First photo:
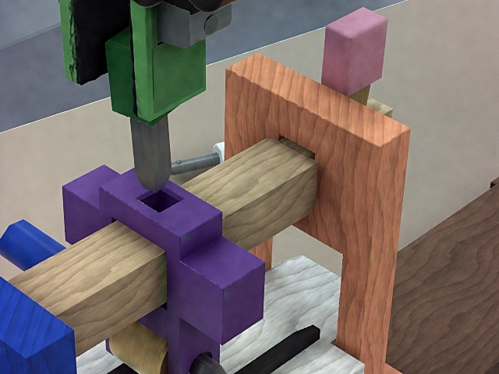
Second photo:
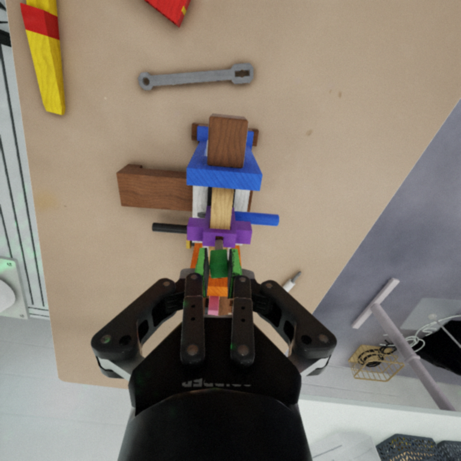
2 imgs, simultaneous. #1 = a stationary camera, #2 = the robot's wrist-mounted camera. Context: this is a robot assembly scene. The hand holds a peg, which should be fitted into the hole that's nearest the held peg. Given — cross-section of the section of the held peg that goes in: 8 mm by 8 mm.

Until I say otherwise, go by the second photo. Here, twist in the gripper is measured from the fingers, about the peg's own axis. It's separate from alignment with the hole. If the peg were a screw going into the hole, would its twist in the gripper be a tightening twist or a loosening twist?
It would be a loosening twist of 7.3 degrees.
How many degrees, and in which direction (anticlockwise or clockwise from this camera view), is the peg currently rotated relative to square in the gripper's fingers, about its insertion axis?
7.3°, anticlockwise
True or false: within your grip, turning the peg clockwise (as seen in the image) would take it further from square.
False
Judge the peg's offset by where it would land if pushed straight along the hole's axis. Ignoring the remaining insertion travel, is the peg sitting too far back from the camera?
No.
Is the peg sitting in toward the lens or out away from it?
in
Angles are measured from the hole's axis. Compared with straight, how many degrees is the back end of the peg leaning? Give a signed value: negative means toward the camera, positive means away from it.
-3.3°
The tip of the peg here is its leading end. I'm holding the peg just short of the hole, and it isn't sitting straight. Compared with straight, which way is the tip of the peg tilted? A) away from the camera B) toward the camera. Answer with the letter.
A
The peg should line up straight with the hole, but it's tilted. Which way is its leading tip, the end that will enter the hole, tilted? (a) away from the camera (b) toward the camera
a
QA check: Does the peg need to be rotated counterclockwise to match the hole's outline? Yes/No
No
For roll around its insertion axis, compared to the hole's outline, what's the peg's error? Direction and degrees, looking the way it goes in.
Counterclockwise 9.0°
